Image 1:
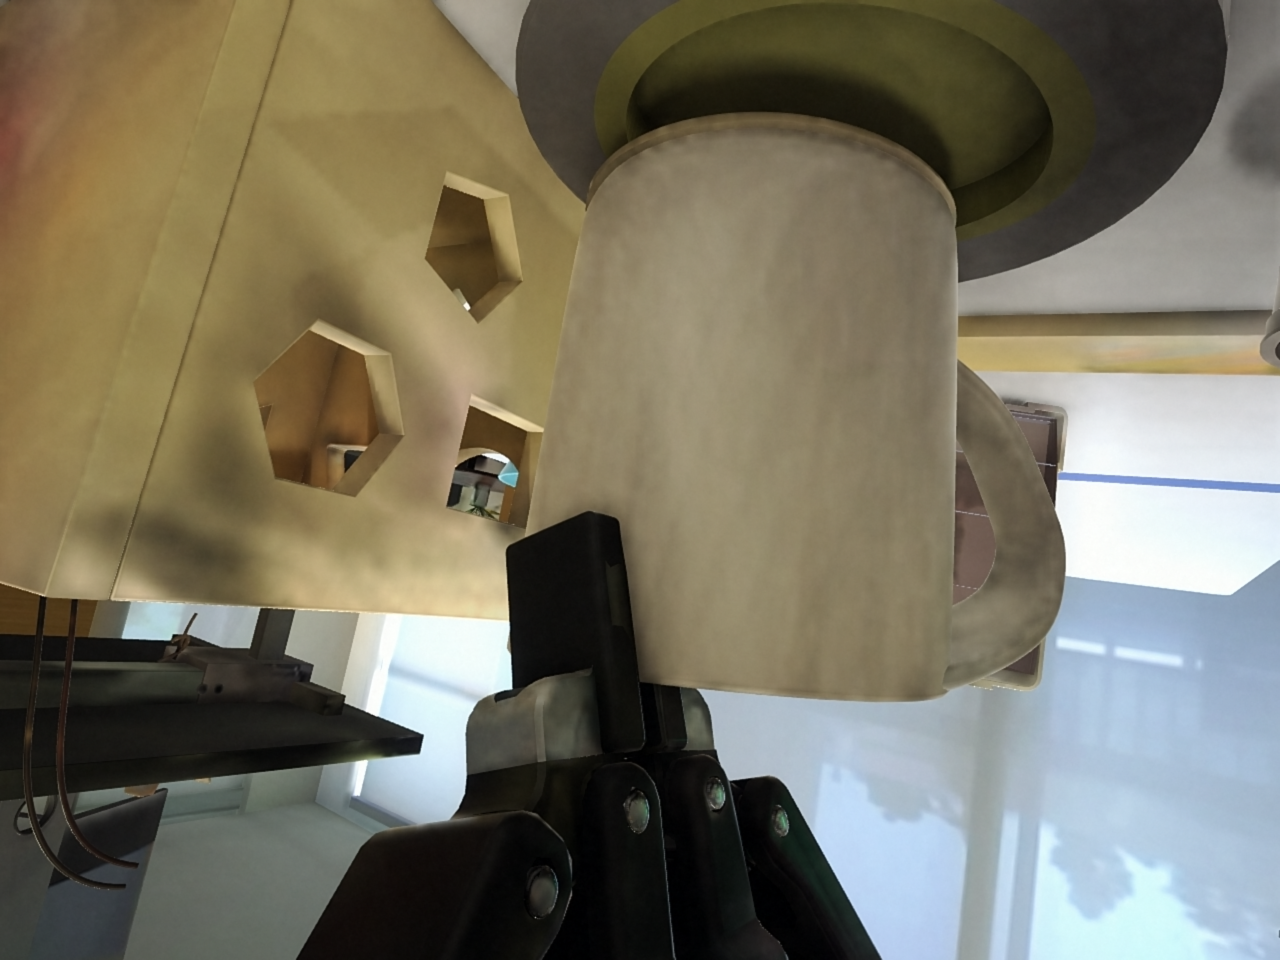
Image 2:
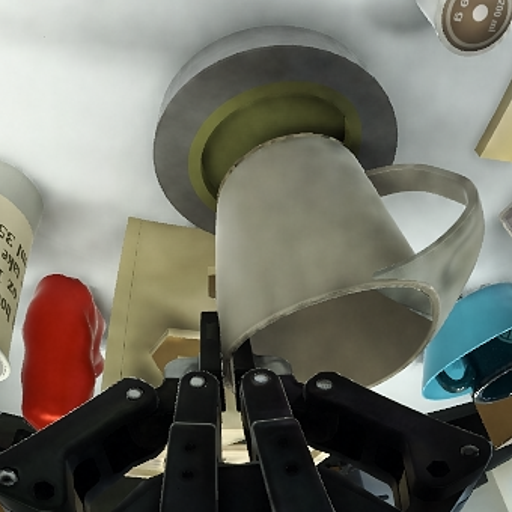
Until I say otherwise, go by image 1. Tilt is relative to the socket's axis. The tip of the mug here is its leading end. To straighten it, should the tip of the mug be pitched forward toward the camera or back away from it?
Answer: The tip should be pitched forward toward the camera.
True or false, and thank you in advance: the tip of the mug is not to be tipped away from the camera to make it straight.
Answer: True
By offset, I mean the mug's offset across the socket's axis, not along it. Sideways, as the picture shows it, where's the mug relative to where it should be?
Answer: Too far left
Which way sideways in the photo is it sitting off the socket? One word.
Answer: left
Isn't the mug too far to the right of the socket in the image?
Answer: No
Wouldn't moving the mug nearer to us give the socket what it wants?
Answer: Yes
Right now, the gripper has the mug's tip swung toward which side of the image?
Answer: Left
